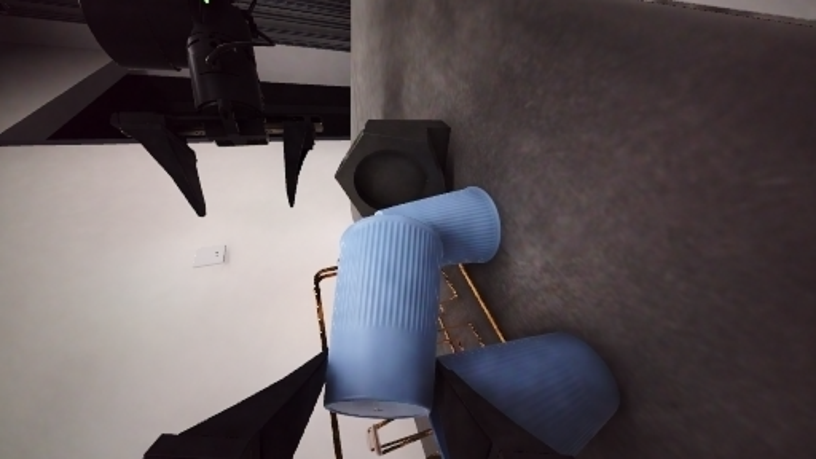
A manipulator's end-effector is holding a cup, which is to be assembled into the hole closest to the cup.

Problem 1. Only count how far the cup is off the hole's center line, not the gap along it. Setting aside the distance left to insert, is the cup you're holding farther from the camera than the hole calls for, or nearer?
Nearer
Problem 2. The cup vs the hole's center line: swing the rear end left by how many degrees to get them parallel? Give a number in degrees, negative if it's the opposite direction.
1
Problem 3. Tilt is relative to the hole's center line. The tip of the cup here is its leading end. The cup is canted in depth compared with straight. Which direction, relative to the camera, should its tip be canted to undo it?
Away from the camera
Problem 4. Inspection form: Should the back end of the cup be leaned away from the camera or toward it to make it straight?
The back end should be leaned 2° toward the camera.
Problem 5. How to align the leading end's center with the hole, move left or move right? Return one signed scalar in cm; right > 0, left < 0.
-0.92
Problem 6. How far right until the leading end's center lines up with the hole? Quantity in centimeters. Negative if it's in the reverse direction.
-0.92
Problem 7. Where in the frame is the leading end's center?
(391, 251)
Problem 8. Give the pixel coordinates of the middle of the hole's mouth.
(390, 184)
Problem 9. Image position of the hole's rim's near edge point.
(394, 149)
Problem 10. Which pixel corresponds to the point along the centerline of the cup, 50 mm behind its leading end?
(386, 308)
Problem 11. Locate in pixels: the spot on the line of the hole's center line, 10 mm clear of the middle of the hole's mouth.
(389, 189)
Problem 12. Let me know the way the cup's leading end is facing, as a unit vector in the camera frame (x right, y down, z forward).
[0.02, -0.71, 0.70]
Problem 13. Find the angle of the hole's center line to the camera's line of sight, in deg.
33°
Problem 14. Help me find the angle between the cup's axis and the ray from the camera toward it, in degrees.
51°
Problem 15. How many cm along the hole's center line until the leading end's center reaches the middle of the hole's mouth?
Can't tell exactly at this size: roughly 9.60 to 12.70 cm. A closer look would settle it.
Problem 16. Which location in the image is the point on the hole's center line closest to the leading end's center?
(379, 256)
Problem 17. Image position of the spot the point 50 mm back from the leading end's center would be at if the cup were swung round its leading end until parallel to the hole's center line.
(385, 306)
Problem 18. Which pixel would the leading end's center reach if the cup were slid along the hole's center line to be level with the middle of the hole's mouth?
(399, 179)
